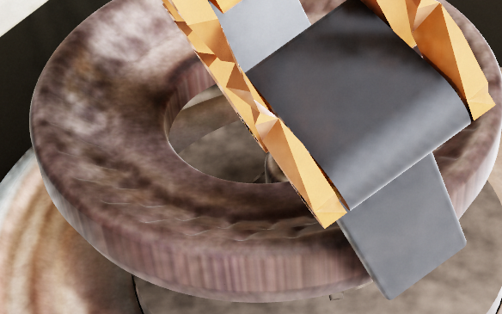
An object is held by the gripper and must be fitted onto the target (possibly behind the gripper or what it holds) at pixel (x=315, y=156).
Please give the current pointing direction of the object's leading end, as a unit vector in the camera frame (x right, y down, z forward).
[0.06, 0.74, 0.67]
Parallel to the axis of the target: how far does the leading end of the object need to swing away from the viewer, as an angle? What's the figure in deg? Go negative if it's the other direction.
-0.5
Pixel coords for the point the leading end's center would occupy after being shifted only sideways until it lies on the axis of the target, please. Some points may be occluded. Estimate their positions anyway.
(314, 132)
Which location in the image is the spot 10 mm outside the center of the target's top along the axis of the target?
(314, 129)
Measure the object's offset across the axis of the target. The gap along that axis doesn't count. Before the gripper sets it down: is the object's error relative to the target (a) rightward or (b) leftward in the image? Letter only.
b
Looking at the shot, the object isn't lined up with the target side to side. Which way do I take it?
Right
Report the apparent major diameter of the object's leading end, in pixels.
435 px
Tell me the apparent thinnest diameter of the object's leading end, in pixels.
291 px
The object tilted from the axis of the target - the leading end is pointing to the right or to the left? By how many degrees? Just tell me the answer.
right, 0.4°
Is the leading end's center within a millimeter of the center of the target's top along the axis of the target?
no
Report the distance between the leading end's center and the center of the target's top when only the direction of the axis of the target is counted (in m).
0.009 m
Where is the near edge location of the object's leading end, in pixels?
(271, 304)
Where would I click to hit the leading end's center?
(268, 133)
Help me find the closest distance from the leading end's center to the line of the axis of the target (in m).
0.013 m
